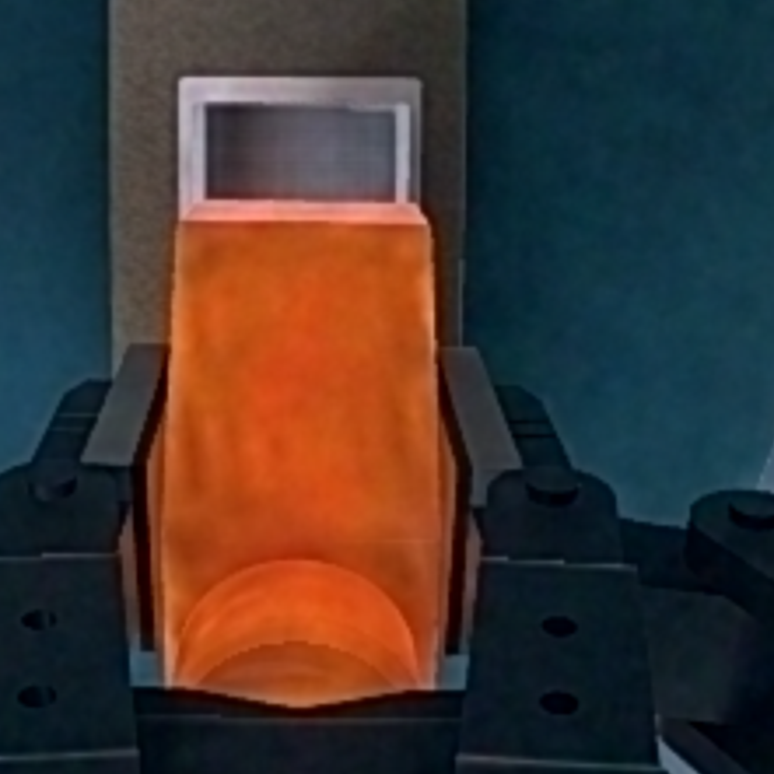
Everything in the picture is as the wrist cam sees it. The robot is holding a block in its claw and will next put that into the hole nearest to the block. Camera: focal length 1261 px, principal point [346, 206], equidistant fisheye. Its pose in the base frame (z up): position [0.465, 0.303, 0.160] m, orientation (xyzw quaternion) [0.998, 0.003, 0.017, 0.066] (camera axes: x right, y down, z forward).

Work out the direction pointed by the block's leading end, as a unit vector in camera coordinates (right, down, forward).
[-0.03, -0.12, 0.99]
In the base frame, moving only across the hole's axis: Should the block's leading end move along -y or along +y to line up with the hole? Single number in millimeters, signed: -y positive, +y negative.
-11.8
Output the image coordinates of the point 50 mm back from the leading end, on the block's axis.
[300, 574]
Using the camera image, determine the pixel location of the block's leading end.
[302, 425]
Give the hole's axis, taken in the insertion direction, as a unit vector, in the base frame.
[0.00, 0.00, -1.00]
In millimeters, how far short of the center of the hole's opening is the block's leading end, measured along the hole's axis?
Hard to tell when looking along the axis: roughly 8 to 27 mm. A look from the side would help.
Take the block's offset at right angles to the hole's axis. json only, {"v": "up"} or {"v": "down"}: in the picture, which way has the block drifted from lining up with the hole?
{"v": "down"}
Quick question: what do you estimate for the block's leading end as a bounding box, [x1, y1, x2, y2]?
[192, 199, 416, 628]
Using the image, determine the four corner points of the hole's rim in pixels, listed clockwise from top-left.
[191, 102], [409, 103], [401, 523], [197, 522]
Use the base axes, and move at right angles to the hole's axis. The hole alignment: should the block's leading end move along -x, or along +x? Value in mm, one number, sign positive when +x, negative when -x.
-0.4
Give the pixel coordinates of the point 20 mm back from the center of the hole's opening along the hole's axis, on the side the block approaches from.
[299, 355]
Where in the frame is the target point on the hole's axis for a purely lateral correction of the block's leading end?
[299, 341]
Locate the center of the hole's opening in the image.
[299, 321]
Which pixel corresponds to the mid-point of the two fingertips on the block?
[302, 439]
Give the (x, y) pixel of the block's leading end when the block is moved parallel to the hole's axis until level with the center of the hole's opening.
[302, 399]
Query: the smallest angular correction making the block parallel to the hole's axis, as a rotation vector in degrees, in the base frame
[0, 0, 0]
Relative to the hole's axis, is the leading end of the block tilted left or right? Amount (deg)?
right, 0.2°
